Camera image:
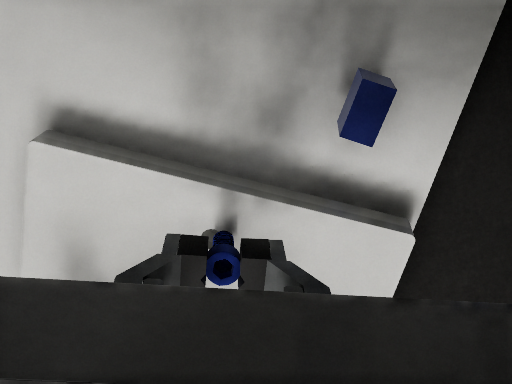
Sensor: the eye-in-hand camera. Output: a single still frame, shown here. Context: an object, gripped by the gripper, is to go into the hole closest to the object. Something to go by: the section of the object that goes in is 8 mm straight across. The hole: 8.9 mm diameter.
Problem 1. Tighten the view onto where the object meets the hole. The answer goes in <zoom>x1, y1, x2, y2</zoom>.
<zoom>170, 190, 270, 290</zoom>
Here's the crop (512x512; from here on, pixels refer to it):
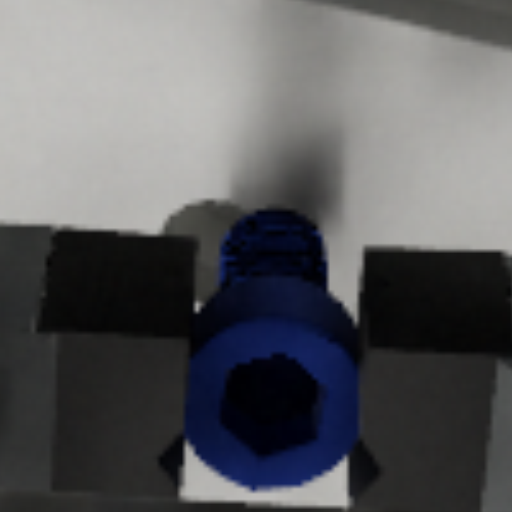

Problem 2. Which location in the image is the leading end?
[273, 255]

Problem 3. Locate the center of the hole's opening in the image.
[215, 253]

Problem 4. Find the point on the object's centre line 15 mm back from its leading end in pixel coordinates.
[272, 329]

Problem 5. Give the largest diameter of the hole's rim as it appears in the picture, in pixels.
118

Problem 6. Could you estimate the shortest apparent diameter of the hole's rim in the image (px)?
101

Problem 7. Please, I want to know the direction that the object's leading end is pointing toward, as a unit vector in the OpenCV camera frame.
[-0.05, -0.26, 0.96]

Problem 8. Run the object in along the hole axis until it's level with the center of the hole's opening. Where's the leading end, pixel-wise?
[278, 239]

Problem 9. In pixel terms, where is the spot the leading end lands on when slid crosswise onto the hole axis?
[210, 269]

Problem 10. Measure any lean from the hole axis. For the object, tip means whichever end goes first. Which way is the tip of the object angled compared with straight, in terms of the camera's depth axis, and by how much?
Away from the camera, 11°

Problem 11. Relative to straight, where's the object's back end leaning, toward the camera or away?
It's leaning toward the camera.

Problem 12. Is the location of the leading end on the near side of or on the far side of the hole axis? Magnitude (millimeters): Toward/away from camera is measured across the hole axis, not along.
3 mm to the near side

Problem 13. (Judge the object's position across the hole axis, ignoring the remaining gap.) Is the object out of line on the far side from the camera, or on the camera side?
On the camera side, 3 mm.

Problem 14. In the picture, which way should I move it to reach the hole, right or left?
left

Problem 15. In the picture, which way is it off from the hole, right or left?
right

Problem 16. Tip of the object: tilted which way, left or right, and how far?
5° to the left

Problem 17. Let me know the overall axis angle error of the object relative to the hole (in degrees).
12
